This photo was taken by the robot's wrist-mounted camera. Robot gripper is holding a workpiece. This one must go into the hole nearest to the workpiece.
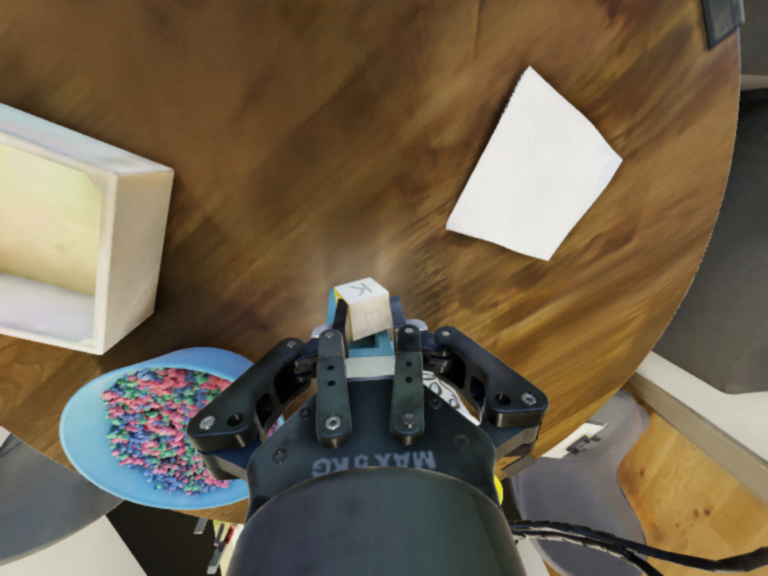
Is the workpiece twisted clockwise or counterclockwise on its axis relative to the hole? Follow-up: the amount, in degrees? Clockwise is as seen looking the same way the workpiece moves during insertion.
22 degrees counterclockwise
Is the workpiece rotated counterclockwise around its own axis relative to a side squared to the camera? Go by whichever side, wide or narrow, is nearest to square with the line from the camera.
yes
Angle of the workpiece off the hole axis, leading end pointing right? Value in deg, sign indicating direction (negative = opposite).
5
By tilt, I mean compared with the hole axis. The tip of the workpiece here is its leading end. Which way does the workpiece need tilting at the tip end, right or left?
Left
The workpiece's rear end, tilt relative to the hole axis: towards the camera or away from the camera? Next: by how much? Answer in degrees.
3 degrees towards
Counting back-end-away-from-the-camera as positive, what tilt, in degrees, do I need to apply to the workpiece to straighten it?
3 degrees
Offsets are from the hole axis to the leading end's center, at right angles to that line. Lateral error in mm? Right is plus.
5.7 mm
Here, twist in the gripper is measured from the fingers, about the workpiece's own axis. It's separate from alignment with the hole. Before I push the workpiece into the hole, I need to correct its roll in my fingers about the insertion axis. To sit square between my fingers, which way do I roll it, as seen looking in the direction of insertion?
Clockwise
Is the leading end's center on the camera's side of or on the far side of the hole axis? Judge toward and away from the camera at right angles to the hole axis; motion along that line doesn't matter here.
far side
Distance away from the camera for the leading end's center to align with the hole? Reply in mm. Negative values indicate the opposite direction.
-8.9
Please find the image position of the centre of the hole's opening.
[356, 336]
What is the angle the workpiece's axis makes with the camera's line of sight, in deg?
56
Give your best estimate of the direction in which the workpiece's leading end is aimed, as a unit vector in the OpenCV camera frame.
[0.05, 0.89, 0.46]
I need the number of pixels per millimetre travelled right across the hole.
1.4
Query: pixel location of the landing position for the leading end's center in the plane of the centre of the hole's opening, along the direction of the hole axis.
[363, 329]
